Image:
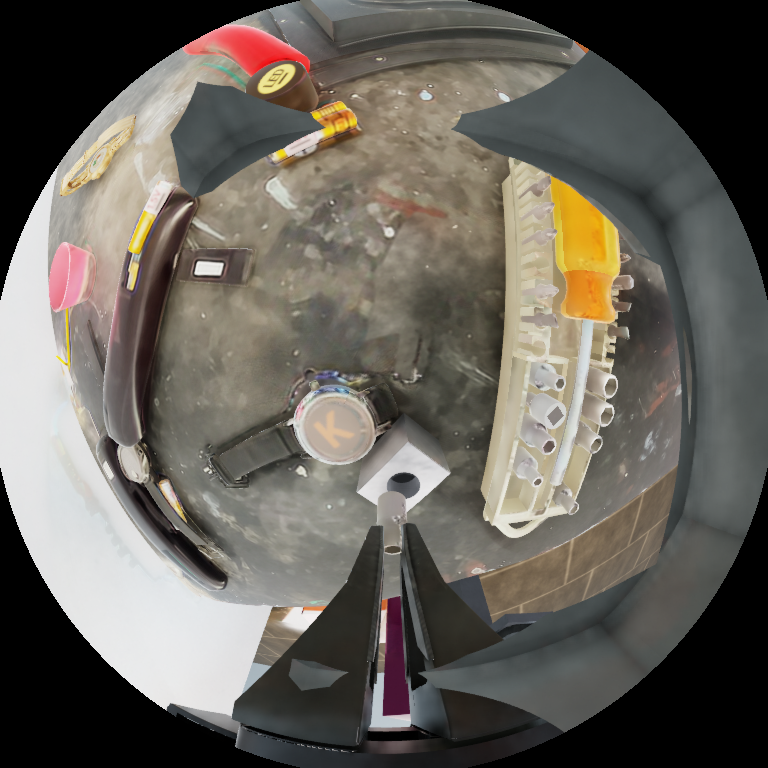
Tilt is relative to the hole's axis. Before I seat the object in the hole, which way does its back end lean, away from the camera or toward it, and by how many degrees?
Away from the camera, by 12 degrees.
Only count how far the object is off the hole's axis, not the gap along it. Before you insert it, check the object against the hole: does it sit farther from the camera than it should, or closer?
Farther
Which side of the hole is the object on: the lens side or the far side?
the far side
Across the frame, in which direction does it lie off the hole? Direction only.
left
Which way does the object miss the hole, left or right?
left
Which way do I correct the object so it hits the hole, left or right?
right
